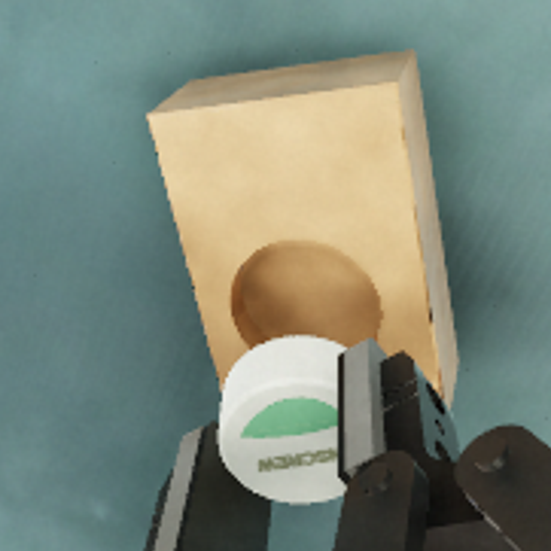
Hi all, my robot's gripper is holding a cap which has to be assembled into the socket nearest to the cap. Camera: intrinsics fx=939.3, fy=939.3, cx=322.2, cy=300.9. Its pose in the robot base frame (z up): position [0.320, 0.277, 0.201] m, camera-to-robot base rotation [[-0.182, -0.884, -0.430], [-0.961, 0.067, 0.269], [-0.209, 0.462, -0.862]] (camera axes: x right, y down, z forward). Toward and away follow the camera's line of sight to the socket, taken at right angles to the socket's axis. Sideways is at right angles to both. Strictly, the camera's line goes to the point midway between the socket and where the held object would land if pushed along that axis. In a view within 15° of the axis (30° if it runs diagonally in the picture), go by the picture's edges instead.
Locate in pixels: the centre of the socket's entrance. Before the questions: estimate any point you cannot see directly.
(304, 310)
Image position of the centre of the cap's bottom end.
(301, 400)
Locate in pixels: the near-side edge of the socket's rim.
(332, 247)
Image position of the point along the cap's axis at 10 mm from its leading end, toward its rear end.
(300, 432)
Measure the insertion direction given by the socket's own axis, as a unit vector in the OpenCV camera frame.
[0.21, -0.46, 0.86]
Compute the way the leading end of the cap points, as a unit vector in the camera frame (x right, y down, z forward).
[0.00, -0.53, 0.85]
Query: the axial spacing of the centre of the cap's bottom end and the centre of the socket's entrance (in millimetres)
19.9 mm
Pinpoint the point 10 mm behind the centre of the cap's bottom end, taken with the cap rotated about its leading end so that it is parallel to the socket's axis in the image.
(289, 429)
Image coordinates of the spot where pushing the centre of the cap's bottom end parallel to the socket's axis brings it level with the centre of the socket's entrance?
(322, 350)
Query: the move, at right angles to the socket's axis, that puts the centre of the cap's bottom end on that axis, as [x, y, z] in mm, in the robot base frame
[10.0, 2.0, 0.0]
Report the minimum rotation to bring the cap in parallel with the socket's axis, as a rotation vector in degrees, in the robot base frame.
[-11, 6, 0]
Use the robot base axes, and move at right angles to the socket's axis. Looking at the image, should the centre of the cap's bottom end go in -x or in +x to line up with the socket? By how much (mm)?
+x, 10.0 mm
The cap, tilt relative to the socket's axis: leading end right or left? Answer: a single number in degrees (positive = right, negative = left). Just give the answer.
-13
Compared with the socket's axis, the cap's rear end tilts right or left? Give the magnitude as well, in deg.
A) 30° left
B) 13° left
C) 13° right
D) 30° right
C
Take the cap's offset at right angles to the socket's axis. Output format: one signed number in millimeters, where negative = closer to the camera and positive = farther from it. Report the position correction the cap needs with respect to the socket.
-7.5
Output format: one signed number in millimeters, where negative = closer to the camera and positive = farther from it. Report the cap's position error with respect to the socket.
7.5
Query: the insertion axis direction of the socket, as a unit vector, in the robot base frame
[0.00, 0.00, -1.00]
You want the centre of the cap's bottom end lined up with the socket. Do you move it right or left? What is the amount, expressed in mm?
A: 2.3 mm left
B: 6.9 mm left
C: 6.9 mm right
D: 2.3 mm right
B
